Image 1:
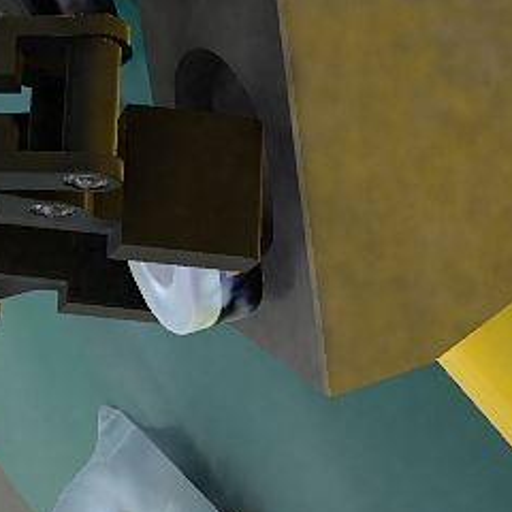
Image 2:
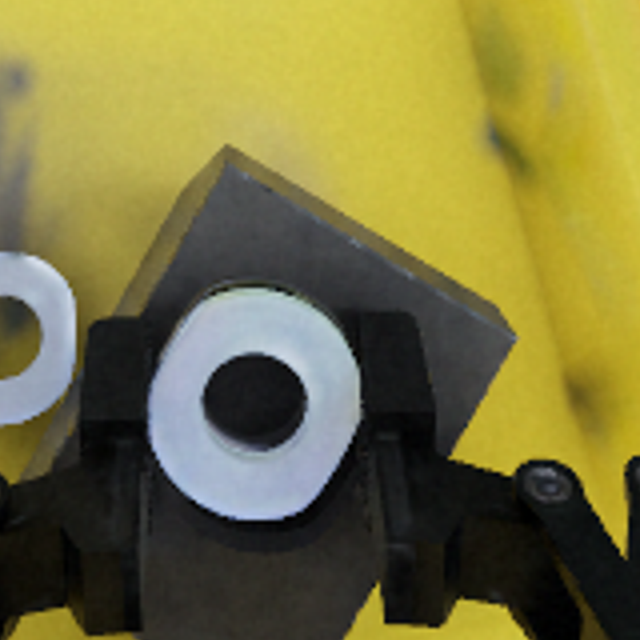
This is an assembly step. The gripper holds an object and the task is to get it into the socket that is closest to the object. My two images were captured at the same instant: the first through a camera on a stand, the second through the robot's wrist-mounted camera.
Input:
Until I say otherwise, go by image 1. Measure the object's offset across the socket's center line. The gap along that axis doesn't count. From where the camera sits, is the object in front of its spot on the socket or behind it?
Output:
in front
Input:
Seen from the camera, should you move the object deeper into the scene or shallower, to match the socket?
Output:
Deeper
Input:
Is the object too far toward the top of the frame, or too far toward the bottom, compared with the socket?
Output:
Too far toward the bottom
